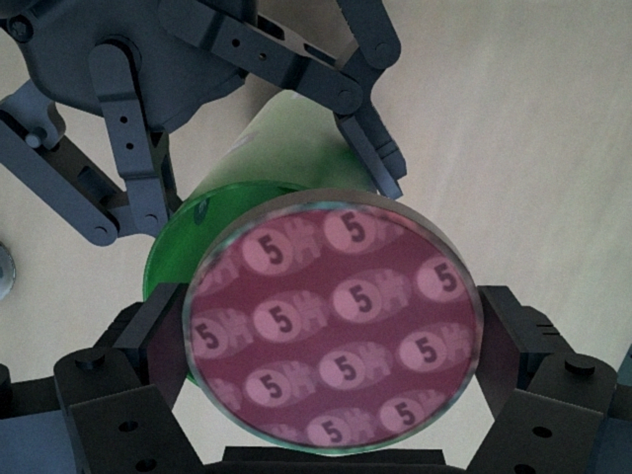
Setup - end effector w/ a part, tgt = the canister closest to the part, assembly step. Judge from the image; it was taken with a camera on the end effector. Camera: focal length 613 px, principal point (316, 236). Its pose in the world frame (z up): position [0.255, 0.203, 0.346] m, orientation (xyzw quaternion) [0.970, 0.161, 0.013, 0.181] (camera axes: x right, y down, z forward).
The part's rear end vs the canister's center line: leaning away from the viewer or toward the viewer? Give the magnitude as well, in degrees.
away, 4°
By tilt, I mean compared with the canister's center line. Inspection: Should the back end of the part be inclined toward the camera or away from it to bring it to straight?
The back end should be inclined 4° toward the camera.
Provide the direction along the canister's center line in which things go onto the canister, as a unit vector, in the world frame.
[0.00, 0.00, -1.00]
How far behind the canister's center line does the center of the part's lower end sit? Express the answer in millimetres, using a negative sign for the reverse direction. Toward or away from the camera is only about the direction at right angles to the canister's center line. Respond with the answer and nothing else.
-2.1
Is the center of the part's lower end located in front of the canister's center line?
yes
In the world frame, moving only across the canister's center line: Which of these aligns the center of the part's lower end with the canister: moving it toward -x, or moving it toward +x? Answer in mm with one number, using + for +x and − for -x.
-15.8
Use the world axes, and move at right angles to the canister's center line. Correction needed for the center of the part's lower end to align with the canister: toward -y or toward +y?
-y
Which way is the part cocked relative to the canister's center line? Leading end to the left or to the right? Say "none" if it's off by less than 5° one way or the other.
none
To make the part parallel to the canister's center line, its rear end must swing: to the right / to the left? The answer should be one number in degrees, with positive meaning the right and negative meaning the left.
-1
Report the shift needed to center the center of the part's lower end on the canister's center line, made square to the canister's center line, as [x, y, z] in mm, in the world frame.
[-15.8, -5.3, 0.0]
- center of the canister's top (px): (268, 304)
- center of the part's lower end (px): (331, 322)
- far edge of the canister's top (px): (256, 410)
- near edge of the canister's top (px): (281, 181)
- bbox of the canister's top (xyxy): [140, 181, 395, 410]
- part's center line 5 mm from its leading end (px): (331, 334)
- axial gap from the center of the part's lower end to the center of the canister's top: 9.2 mm
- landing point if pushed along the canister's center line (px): (332, 305)
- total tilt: 4°
